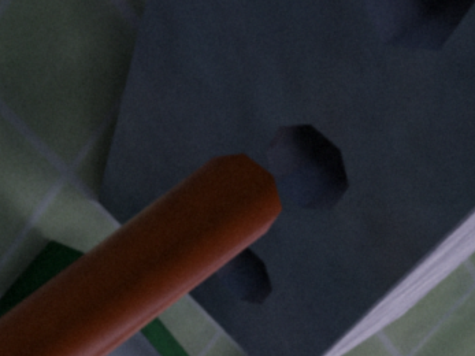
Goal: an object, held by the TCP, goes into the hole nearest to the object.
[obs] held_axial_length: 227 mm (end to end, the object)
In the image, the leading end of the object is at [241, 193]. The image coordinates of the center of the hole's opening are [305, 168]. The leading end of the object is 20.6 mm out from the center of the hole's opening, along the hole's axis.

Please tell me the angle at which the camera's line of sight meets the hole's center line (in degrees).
54°
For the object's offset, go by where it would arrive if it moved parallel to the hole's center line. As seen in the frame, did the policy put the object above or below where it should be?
Above
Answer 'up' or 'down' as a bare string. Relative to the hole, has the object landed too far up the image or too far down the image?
up
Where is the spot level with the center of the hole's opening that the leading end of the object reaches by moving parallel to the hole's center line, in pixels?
[333, 130]
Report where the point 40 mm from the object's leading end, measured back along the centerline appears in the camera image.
[79, 316]
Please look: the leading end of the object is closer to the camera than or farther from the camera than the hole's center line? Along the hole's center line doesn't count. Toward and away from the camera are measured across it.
Closer
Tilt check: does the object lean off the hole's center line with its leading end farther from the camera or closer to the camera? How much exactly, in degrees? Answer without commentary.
Farther, 8°
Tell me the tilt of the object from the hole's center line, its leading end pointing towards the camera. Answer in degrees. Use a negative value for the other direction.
-8
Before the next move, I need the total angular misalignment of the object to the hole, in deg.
8°
